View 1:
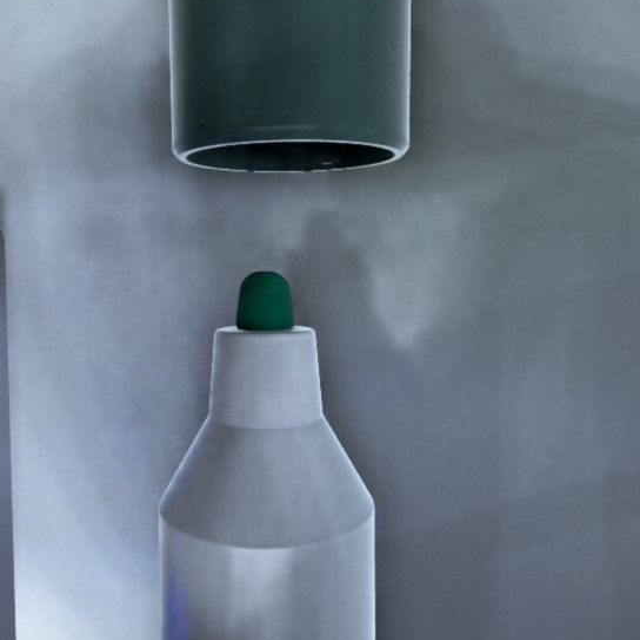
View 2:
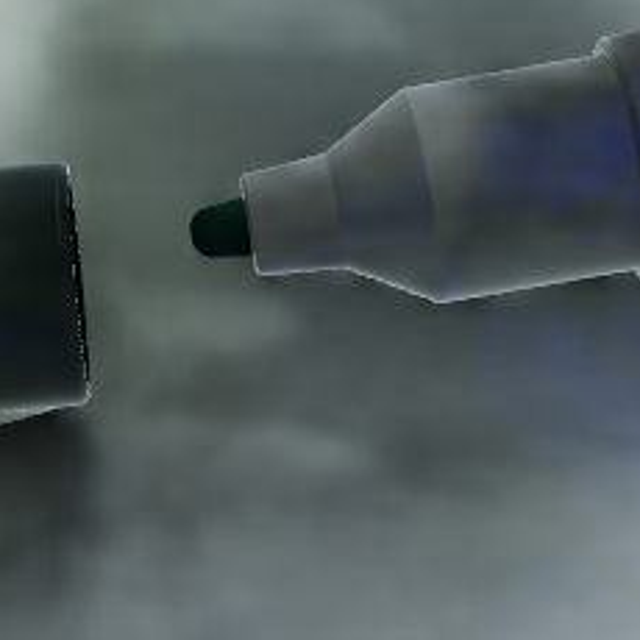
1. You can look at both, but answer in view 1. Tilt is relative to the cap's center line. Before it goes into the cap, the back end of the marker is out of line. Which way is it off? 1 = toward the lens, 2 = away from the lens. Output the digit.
1
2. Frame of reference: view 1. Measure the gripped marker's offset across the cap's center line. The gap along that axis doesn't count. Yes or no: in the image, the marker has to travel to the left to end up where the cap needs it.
No
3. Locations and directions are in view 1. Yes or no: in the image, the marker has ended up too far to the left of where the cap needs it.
Yes
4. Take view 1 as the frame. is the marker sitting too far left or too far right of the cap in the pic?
too far left
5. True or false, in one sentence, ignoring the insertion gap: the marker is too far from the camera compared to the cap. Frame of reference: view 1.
False, it is not too far from the camera.
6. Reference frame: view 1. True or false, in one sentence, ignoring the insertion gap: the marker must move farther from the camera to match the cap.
True, it must move farther from the camera.
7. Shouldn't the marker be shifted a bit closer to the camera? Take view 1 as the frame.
No
